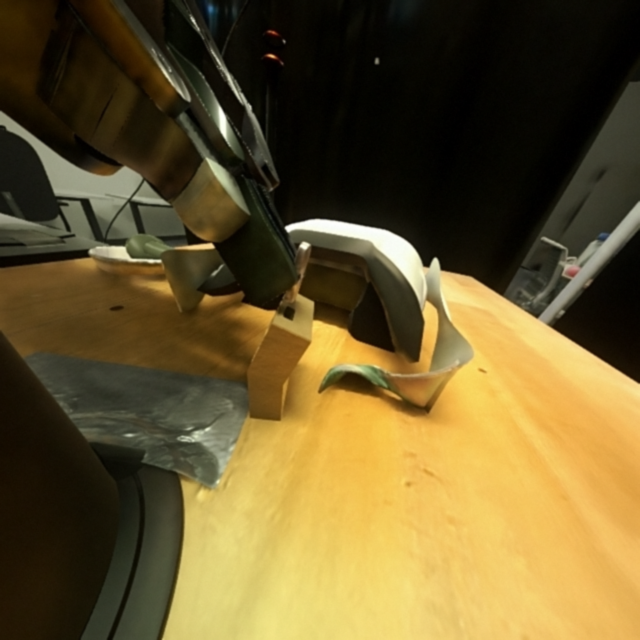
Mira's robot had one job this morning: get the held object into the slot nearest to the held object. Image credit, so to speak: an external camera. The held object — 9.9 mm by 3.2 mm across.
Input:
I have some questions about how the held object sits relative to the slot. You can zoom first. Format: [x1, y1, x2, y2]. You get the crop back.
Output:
[260, 210, 390, 340]
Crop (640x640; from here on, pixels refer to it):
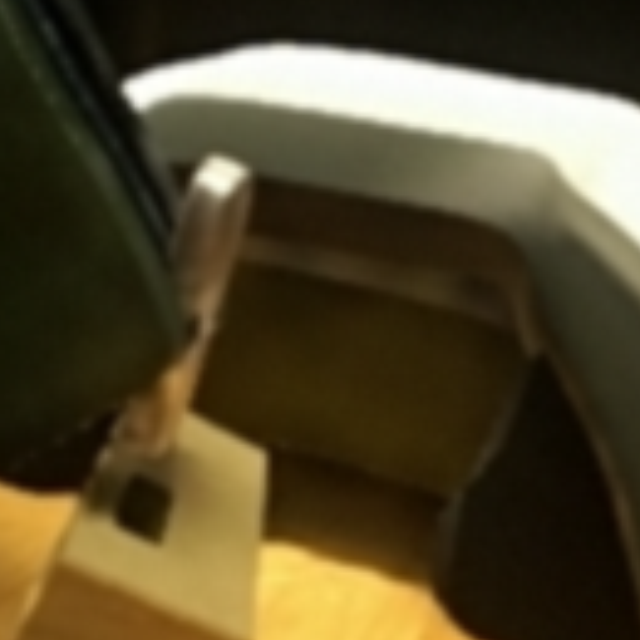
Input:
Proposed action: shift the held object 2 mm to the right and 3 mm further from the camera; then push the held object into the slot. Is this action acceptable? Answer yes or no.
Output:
No. That move goes the wrong way. Swing the held object's tail end 11° to the right, pivoting on its leading end. Twist it 10° anticlockwise, as seen from its tail end. Shift the held object 2 mm to the right and 3 mm nearer to the camera. Then slide it straight in.
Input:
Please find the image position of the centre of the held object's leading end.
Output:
[146, 447]
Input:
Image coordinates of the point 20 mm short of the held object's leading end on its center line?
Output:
[214, 217]
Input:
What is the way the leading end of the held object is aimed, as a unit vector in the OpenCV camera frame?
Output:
[-0.33, 0.85, 0.41]
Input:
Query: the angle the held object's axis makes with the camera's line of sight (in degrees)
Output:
69°
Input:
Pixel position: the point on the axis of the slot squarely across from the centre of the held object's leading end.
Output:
[163, 474]
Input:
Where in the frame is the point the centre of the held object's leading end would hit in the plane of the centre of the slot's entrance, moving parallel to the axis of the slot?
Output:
[128, 480]
